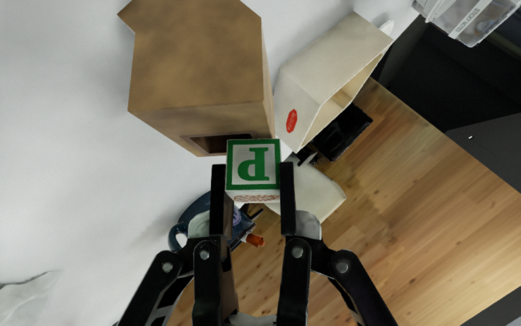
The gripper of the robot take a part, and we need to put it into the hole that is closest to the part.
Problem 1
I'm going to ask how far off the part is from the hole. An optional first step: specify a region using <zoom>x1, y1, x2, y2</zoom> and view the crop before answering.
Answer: <zoom>130, 80, 370, 320</zoom>
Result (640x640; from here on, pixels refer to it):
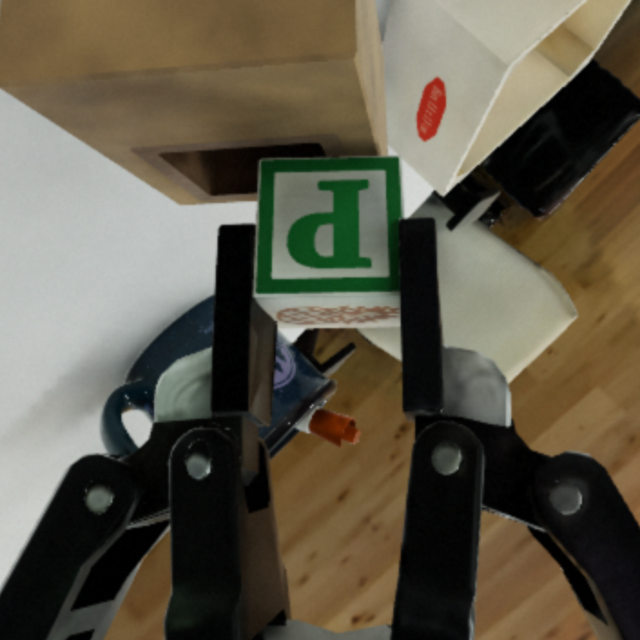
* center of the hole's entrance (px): (258, 172)
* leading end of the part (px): (333, 185)
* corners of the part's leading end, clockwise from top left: (257, 156), (402, 153), (396, 208), (276, 211)
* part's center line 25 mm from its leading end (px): (333, 293)
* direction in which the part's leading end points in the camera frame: [-0.01, -0.93, 0.37]
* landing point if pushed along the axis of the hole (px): (333, 173)
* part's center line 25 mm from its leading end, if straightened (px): (336, 296)
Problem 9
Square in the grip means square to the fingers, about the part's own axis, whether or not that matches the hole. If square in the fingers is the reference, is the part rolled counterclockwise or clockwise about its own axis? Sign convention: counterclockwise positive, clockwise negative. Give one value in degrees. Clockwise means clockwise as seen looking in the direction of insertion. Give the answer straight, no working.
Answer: -6
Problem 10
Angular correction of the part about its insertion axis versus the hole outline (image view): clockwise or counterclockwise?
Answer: counterclockwise
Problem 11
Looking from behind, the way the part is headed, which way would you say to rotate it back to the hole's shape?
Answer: Counterclockwise.
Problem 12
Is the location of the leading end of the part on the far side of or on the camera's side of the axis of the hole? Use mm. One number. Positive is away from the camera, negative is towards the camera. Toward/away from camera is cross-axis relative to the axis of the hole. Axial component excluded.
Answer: 1
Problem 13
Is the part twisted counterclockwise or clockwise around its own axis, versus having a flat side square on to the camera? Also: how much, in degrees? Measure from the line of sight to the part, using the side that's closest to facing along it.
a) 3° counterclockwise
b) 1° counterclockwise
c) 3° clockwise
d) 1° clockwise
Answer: a
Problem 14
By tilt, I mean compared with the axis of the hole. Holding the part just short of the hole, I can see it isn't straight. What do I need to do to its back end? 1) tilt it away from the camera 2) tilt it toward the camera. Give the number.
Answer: 1
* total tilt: 9°
